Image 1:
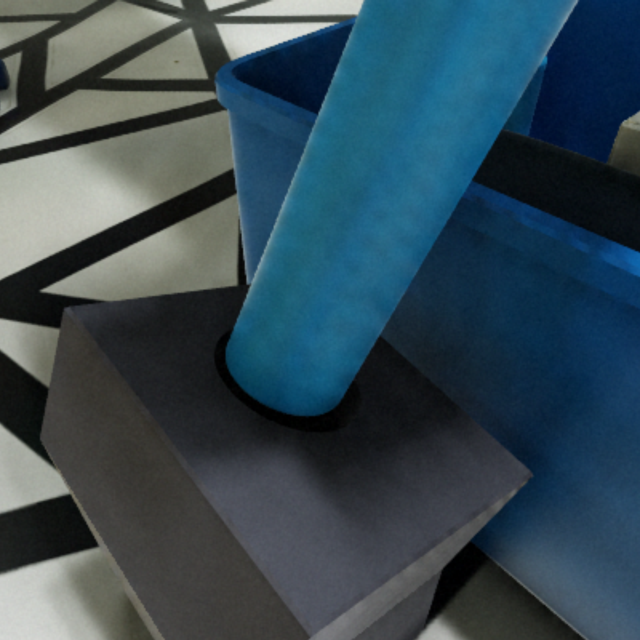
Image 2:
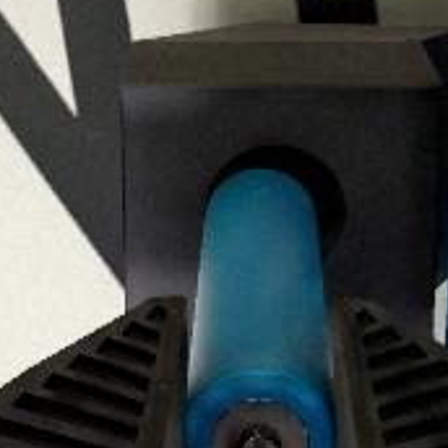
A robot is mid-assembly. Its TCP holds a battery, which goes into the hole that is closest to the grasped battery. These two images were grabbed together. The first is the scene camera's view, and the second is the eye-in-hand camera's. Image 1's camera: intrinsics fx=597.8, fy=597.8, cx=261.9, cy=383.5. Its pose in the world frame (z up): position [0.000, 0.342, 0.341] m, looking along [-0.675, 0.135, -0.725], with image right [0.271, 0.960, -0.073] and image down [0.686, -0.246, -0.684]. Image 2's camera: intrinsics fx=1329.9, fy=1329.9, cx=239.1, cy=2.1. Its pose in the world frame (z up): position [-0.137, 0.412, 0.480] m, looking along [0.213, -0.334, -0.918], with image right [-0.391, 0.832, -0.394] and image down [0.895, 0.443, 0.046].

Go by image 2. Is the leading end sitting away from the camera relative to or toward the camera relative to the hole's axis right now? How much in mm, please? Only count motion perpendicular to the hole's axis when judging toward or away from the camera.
Away, 0.4 mm
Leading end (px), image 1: x=283, y=373
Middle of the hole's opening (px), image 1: x=289, y=373
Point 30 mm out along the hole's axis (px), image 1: x=381, y=191
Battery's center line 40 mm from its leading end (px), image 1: x=418, y=97
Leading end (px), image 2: x=260, y=219
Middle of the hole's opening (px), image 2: x=275, y=212
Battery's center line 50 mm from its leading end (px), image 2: x=260, y=371
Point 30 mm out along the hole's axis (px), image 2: x=280, y=292
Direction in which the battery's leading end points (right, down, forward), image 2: [0.02, -0.24, 0.97]
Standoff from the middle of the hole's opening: 1.3 mm
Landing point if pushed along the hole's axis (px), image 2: x=260, y=216
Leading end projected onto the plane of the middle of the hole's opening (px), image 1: x=280, y=379
